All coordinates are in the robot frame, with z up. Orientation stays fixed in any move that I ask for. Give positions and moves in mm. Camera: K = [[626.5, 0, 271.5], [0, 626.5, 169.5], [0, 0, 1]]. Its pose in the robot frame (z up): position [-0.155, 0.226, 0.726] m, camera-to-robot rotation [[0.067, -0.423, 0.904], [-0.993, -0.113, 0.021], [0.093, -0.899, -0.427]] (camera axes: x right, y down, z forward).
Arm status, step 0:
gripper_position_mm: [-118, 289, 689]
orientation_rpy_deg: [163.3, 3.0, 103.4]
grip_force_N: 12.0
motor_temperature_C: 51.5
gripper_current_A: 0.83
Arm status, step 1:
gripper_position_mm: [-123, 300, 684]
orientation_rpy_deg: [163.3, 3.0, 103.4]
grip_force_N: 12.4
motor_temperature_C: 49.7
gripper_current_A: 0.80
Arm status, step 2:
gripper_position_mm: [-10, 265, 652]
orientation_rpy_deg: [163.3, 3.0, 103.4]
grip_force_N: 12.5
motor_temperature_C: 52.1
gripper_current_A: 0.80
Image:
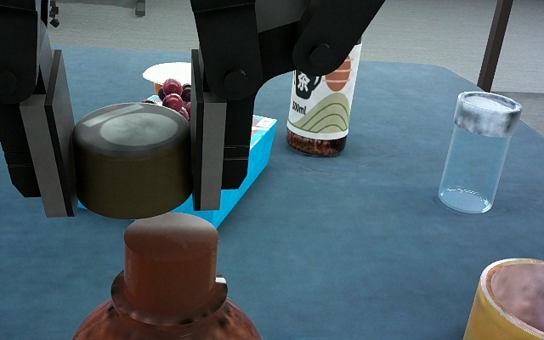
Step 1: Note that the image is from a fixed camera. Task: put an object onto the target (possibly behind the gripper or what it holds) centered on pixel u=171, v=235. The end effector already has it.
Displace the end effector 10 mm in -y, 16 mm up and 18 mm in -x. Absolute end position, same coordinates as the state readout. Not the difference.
[-28, 255, 668]

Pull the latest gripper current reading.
0.80 A

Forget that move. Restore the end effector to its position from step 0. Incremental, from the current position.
[-108, 24, 37]
